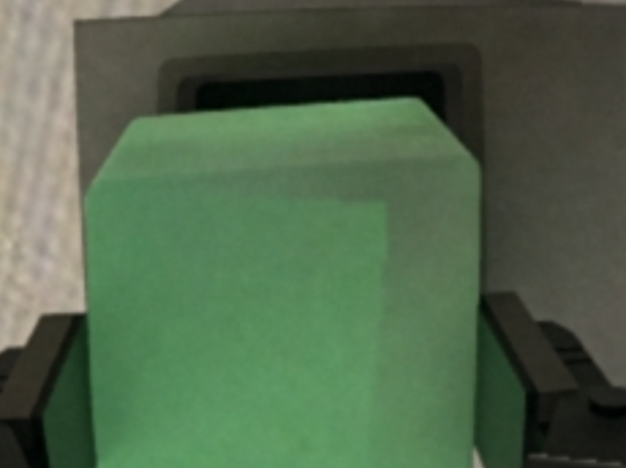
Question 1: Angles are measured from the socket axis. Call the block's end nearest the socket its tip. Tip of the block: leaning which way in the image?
Left
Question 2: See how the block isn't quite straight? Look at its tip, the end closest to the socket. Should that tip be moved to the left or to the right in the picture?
Right
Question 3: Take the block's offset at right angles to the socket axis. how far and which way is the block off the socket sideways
7 mm left
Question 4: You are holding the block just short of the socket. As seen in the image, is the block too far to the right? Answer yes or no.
No
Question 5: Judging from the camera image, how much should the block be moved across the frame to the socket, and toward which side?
7 mm toward the right
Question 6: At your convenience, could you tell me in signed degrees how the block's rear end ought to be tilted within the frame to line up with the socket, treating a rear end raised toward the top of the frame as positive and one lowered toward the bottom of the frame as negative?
+11°
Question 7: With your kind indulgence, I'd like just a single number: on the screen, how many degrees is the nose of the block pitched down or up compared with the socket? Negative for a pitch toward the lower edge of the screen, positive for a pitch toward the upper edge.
+11°
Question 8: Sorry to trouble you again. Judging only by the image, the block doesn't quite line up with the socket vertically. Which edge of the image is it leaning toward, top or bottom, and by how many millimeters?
Bottom, 6 mm
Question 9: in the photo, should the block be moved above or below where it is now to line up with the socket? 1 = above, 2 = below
1
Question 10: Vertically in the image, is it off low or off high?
Low
